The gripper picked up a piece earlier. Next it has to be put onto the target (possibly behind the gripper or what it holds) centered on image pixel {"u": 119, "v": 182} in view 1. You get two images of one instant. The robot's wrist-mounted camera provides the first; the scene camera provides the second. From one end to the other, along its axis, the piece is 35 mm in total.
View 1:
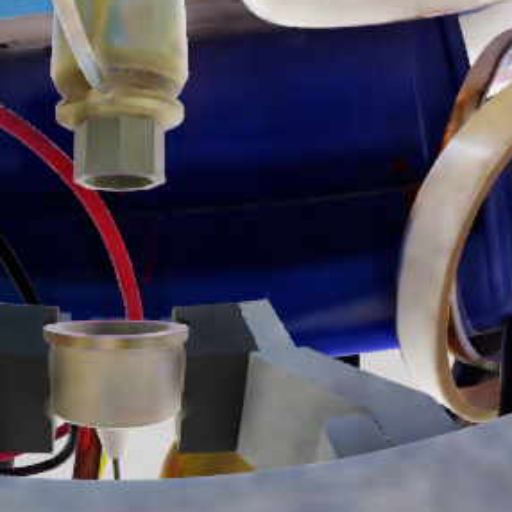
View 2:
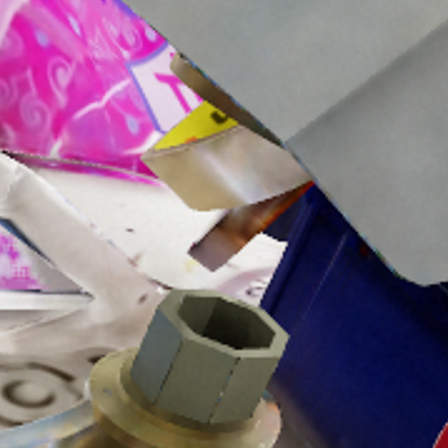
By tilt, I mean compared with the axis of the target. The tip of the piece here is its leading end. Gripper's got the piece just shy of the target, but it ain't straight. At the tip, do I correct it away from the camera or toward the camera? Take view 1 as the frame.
Away
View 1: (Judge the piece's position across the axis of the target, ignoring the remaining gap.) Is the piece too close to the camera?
Yes.
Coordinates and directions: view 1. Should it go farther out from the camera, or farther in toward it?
Farther out from the camera, 3.8 mm.
